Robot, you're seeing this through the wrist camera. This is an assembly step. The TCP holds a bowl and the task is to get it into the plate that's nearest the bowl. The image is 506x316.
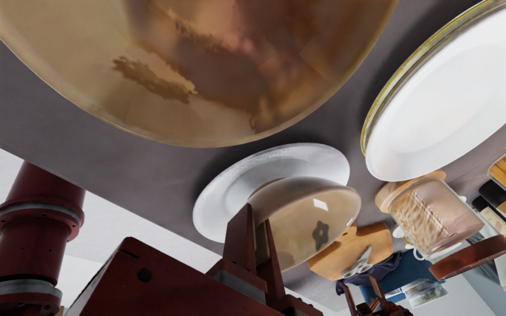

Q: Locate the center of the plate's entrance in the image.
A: (275, 204)
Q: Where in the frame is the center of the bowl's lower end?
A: (272, 198)
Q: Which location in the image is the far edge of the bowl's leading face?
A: (277, 211)
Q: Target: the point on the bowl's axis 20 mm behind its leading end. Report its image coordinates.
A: (281, 214)
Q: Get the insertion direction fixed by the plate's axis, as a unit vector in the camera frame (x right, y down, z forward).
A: [-0.28, -0.71, 0.65]
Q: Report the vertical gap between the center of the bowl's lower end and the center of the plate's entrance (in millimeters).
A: 6.0
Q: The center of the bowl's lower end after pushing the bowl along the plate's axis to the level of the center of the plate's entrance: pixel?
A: (270, 193)
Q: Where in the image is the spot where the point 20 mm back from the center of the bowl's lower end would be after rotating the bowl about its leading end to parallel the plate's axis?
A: (279, 215)
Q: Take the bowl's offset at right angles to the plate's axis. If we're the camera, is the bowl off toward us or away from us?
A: toward us
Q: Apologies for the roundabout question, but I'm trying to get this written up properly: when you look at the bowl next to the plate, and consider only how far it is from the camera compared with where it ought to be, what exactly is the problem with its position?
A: It's too close to the camera
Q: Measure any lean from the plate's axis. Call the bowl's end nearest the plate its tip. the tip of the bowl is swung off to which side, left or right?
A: left
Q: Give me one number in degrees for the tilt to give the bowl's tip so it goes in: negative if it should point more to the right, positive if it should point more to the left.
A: -6.2°
